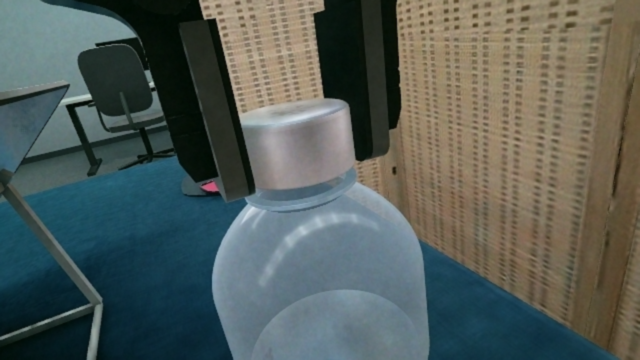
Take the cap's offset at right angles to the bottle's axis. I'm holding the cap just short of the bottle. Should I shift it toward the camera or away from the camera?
I should shift it away from the camera.
